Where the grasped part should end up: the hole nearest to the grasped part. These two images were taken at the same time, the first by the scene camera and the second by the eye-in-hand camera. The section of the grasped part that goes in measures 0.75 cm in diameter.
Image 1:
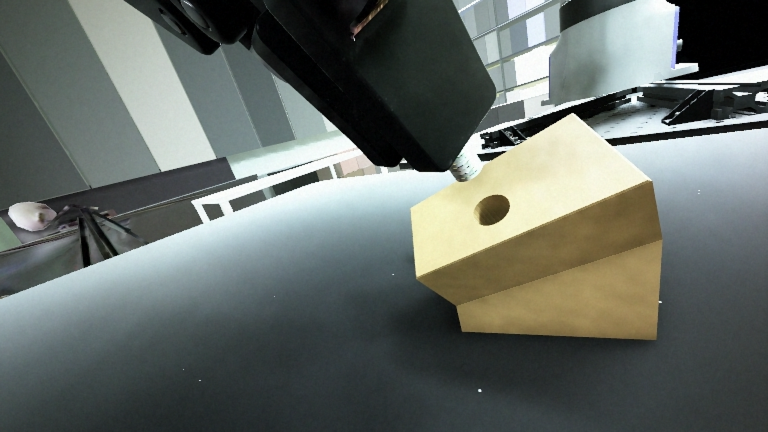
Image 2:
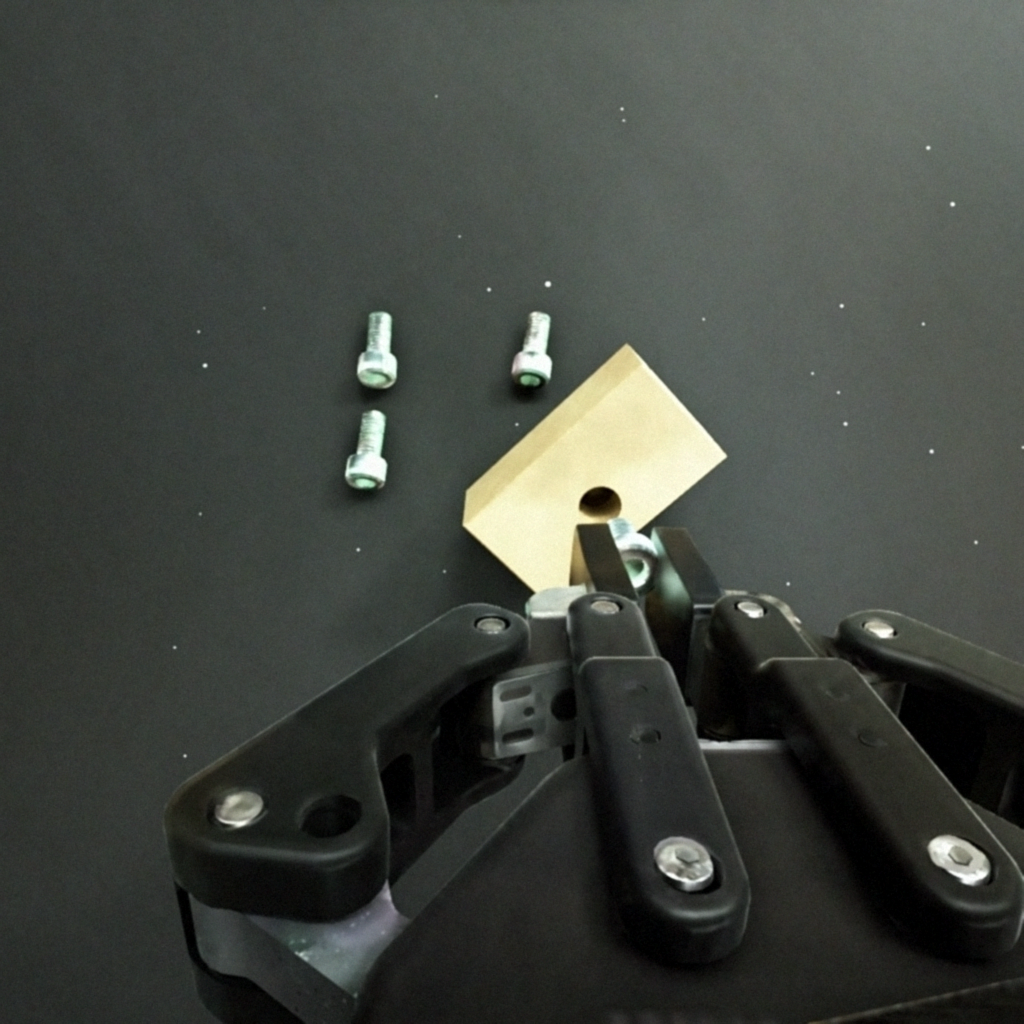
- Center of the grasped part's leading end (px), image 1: (468, 170)
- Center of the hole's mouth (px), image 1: (490, 209)
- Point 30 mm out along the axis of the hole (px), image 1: (435, 141)
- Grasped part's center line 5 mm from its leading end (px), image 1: (458, 157)
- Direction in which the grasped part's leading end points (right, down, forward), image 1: [0.63, 0.59, 0.50]
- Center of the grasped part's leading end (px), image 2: (618, 532)
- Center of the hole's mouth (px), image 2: (600, 506)
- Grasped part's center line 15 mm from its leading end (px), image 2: (627, 556)
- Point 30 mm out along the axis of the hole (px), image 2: (616, 557)
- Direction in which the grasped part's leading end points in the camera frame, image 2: [0.00, -0.32, 0.95]
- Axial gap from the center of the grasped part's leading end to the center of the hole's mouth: 18.0 mm
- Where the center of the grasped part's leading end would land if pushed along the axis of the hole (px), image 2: (608, 504)
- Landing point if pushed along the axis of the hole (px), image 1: (498, 208)

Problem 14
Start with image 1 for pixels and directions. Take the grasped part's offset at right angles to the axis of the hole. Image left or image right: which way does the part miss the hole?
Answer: Image right

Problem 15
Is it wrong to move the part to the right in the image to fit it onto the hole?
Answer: Yes

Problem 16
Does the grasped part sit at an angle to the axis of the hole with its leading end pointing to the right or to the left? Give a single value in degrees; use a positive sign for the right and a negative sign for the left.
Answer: -3

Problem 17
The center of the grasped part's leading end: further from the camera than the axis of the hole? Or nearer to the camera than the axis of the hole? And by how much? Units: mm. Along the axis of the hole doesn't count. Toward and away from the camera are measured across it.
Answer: 1.4 mm nearer

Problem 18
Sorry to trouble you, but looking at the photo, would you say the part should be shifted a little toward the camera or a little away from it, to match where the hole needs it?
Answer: away
